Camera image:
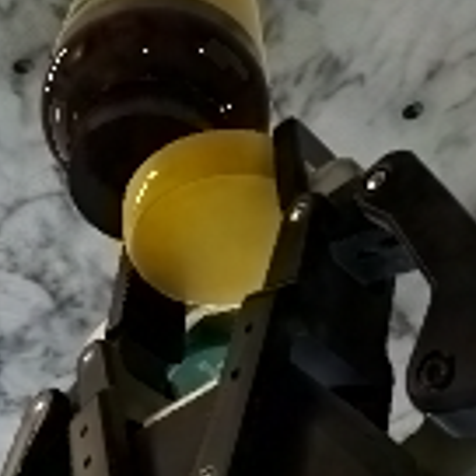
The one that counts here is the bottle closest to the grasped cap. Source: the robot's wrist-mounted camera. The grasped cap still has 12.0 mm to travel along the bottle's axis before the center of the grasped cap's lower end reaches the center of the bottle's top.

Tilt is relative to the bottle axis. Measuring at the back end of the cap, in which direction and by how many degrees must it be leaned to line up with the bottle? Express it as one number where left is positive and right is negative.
+4°

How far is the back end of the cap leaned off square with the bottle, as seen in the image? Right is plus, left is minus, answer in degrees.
4°

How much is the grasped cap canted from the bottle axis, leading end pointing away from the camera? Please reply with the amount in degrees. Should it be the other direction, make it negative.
-6

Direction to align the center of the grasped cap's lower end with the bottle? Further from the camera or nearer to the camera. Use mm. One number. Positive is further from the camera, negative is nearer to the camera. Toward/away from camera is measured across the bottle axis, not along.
2

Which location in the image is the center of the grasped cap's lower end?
(223,207)

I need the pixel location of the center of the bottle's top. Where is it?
(149,184)

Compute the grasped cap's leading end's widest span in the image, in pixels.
199 px

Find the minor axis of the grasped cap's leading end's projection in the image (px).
143 px

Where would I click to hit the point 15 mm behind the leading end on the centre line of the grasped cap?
(228,246)

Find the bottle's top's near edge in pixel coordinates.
(149,112)

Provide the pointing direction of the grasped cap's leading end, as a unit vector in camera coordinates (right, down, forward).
[-0.07, -0.64, 0.77]

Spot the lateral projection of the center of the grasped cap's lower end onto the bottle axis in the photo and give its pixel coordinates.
(146,209)

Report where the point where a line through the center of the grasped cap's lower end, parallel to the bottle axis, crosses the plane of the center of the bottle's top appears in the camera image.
(222,182)
